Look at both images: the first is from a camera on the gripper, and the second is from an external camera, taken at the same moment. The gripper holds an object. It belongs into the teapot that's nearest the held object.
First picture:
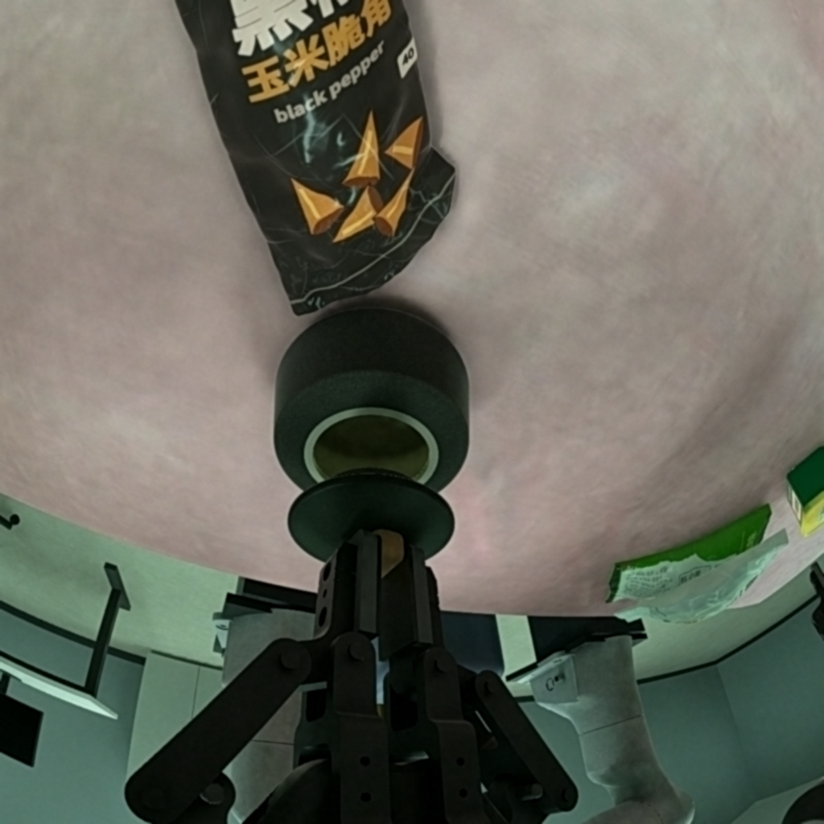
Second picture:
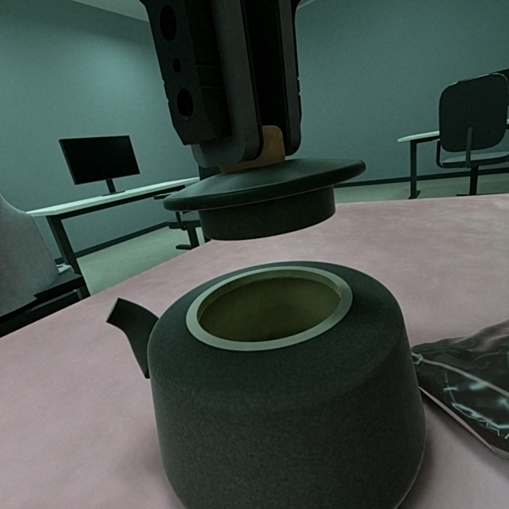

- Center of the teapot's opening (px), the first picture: (371, 459)
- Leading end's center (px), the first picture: (371, 503)
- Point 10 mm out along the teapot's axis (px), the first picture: (371, 477)
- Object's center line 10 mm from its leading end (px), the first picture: (371, 525)
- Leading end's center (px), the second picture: (268, 220)
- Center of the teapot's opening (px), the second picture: (266, 297)
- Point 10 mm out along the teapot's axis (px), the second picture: (262, 271)
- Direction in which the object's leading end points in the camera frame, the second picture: [0.18, 0.94, 0.30]
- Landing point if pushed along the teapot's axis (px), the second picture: (280, 297)
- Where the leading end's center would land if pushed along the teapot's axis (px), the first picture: (371, 451)
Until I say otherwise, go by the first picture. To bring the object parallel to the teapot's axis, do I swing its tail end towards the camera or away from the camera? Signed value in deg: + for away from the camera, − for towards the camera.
-1
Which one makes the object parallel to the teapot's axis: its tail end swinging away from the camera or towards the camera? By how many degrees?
Towards, 1°
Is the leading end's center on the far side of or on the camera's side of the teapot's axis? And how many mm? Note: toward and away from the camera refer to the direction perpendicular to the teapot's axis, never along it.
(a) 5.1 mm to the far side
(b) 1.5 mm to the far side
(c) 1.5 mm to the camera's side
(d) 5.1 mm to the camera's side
d
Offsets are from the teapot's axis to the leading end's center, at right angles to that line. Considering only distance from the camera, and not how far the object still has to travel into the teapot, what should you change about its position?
Move it farther from the camera
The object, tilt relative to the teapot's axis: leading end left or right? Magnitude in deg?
Right, 1°
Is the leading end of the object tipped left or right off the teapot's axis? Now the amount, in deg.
Right, 1°
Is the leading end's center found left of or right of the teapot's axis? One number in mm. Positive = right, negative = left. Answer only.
0.1
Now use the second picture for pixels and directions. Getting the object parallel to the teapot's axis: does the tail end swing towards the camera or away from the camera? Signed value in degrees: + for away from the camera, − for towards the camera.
-1
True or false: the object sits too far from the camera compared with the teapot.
False
